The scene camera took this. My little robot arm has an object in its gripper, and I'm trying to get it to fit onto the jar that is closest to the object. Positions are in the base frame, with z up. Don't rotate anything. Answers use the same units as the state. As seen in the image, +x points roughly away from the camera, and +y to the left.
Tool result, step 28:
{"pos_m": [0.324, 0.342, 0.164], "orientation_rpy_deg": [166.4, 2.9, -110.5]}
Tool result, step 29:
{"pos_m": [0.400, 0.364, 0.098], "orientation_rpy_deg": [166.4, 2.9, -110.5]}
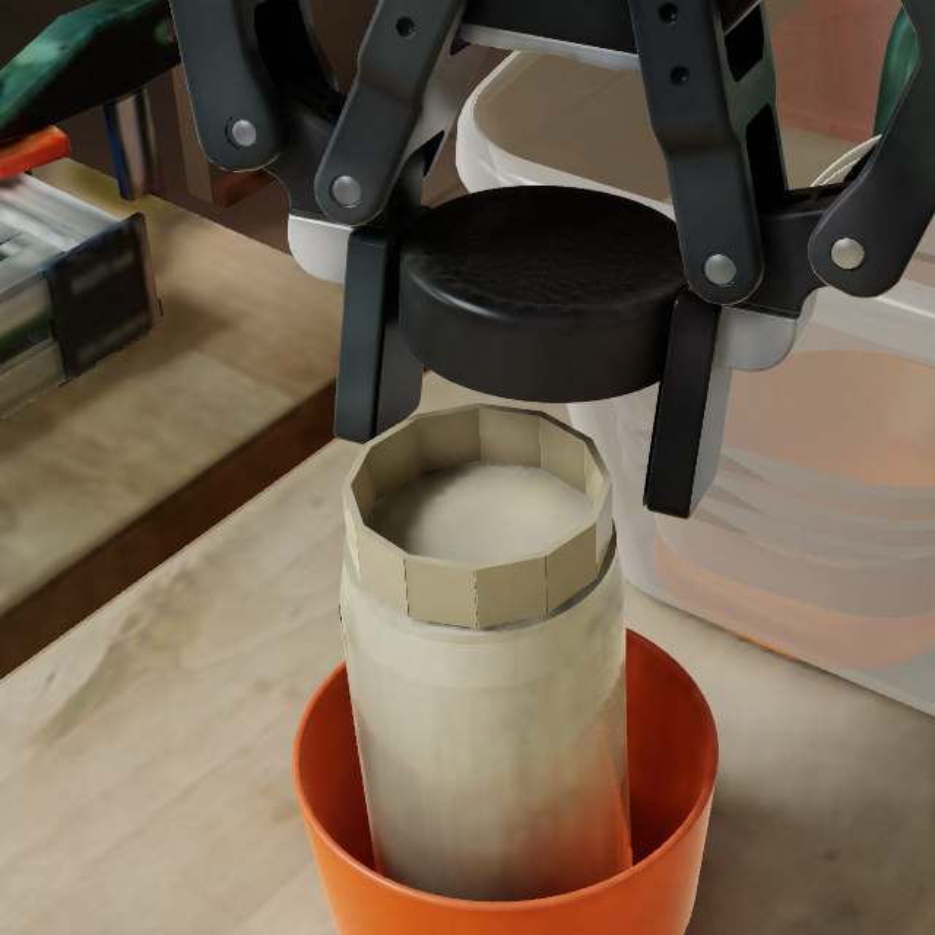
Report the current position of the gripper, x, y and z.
[0.400, 0.364, 0.098]
